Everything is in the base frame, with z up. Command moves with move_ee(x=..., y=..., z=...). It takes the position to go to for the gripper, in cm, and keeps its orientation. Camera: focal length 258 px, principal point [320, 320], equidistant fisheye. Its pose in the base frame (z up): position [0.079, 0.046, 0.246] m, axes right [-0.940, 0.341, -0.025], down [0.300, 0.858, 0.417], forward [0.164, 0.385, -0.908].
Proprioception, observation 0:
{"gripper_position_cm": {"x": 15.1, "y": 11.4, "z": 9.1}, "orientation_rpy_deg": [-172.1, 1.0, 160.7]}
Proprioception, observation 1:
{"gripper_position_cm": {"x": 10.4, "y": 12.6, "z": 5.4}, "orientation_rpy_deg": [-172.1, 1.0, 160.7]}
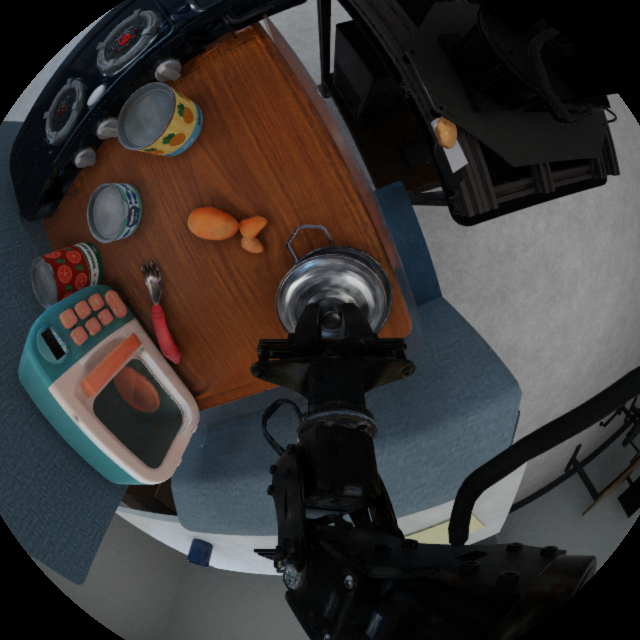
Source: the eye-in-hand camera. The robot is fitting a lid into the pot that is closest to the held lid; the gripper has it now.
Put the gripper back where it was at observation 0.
move_ee(x=15.1, y=11.4, z=9.1)
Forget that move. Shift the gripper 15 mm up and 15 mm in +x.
move_ee(x=11.9, y=12.6, z=6.9)
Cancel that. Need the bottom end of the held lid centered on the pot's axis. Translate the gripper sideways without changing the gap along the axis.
move_ee(x=9.9, y=12.7, z=5.4)
